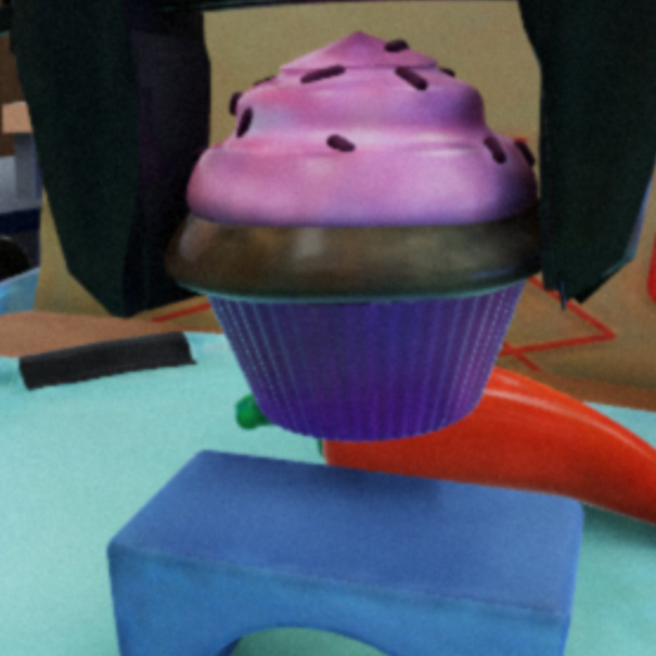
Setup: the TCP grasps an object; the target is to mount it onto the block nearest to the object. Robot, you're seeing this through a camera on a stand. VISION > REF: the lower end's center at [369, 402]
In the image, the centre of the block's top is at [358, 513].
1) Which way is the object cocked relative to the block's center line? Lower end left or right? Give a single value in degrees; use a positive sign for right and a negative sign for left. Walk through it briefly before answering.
Lower end at [369, 402]
50 mm back along its center line: [359, 35]
If it were straight, that would be at [389, 36]
The difference has a component of 30.0 px left
At about 8.07 px/mm, that's 30.0 / 8.07 = 3.7 mm
Its top leans asin(3.7 / 50) = 4° that way, so its lower end points right
Answer: 4
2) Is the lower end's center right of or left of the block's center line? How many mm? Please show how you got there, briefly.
Lower end at [369, 402], block at [358, 513]
Gap along the axis ≈ 9.7 mm
Pushed straight on, it lands at [367, 465]
Its miss has a component of 7.8 px right
Scale that way ≈ 7.3 px/mm
Offset = 7.8 / 7.3 = 1.1 mm
Answer: Right, 1.1 mm
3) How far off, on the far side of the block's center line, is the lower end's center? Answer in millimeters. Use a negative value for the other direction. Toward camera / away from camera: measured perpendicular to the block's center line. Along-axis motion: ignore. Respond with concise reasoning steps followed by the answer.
Lower end at [369, 402], block at [358, 513]
Gap along the axis ≈ 9.7 mm
Pushed straight on, it lands at [367, 465]
Its miss has a component of 48.4 px away from the camera
Scale that way ≈ 3.29 px/mm
Offset = 48.4 / 3.29 = 14.7 mm
Answer: 14.7
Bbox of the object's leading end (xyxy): [258, 366, 481, 447]
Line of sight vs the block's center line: 62°
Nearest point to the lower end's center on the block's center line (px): [360, 445]
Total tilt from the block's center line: 4°
